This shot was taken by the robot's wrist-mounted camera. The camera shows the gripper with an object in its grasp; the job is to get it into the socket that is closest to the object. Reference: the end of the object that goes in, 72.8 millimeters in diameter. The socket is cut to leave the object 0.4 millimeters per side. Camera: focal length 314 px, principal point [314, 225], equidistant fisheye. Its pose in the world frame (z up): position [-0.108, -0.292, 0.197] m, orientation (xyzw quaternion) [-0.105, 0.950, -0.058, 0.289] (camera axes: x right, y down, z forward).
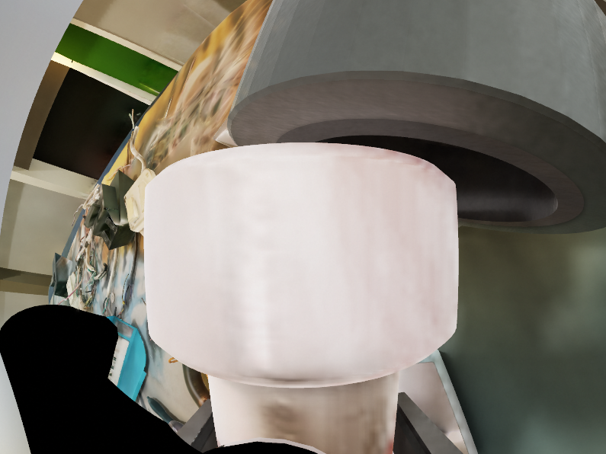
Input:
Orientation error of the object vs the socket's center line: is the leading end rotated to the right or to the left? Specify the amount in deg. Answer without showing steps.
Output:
Left, 14.2°
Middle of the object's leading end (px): [300, 184]
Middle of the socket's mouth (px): [427, 190]

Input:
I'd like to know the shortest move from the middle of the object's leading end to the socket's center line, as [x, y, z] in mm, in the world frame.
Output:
[-24.1, 0.0, -25.5]

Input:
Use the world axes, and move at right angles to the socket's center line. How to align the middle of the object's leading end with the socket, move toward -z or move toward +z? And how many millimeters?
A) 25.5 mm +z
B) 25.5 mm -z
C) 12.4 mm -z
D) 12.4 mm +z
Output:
B
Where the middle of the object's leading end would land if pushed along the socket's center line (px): [308, 152]
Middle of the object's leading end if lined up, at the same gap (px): [421, 219]
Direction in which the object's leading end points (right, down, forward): [-0.01, -1.00, 0.05]
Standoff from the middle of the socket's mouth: 8.5 mm
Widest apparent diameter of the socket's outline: 262 px
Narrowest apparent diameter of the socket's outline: 71 px

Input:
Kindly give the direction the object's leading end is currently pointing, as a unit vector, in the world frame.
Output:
[0.21, -0.97, 0.13]

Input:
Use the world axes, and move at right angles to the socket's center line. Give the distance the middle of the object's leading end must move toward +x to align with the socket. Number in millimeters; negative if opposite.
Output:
-24.1

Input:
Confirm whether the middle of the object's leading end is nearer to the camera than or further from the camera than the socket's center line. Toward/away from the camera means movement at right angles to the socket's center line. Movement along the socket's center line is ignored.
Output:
Nearer

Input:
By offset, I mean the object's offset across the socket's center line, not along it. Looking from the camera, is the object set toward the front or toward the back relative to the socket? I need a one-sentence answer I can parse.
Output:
It is set toward the front.
